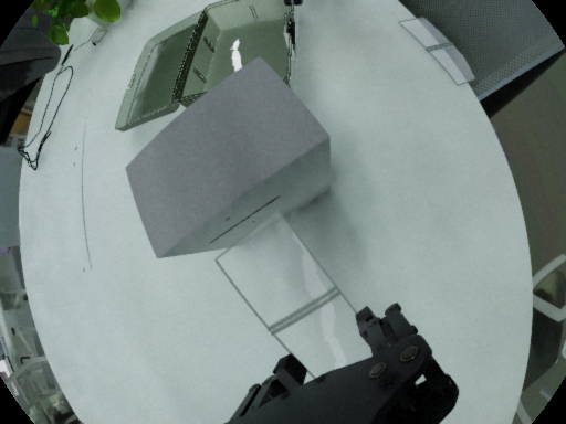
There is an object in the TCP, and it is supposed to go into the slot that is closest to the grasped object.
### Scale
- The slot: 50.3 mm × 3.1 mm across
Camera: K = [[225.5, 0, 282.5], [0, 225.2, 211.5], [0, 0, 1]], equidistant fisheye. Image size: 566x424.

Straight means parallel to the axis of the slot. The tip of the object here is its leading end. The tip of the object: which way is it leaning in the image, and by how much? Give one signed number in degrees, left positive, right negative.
6°
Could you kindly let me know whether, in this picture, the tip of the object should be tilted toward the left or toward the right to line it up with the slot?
The tip should be tilted toward the right.
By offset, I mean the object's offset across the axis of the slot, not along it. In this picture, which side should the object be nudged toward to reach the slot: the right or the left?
It should be nudged toward the right.
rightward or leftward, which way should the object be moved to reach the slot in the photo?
rightward
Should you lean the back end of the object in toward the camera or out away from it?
toward
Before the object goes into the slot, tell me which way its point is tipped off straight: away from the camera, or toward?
Toward
